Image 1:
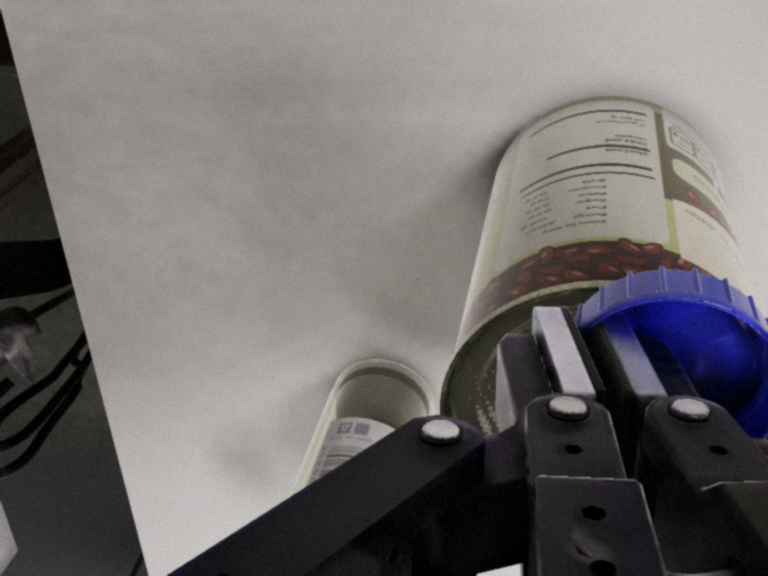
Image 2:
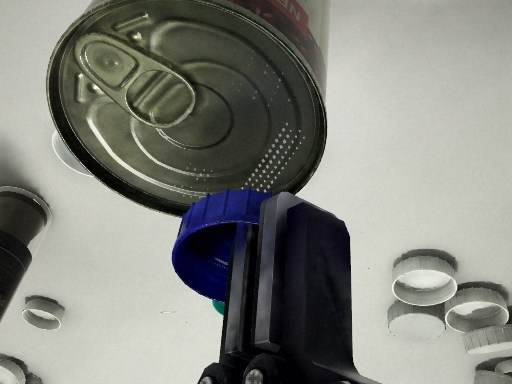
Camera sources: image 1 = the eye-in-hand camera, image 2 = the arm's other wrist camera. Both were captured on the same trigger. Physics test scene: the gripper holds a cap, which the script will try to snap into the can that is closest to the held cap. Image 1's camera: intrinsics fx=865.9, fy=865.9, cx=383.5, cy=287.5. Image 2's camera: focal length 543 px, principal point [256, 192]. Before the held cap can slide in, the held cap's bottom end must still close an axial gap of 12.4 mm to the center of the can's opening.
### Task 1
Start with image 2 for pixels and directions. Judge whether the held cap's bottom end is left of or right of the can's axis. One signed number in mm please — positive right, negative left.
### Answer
23.9
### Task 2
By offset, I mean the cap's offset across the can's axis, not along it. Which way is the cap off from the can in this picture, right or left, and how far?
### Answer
Right, 23.9 mm
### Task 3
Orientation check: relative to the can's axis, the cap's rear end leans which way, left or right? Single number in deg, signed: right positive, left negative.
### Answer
2
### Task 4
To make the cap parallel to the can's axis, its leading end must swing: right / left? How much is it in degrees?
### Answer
2° right
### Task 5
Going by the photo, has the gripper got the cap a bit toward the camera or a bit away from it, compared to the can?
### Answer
A bit away from the camera, 21.8 mm.
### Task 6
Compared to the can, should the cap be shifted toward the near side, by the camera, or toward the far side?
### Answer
Toward the near side, 21.8 mm.
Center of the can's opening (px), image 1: [603, 426]
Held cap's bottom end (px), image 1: [665, 353]
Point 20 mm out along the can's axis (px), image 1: [603, 491]
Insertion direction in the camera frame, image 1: [0.21, -0.54, 0.81]
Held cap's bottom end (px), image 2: [249, 234]
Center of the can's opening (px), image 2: [185, 128]
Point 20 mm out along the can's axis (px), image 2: [167, 180]
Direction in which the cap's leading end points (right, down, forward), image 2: [0.09, -0.73, 0.68]
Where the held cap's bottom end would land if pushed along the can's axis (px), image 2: [254, 202]
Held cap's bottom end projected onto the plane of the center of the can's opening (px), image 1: [661, 316]
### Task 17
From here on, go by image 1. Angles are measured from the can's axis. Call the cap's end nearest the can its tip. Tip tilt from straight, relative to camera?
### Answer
2° away from the camera.
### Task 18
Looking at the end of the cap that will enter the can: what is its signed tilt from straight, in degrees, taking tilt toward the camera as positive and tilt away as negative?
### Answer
-2°
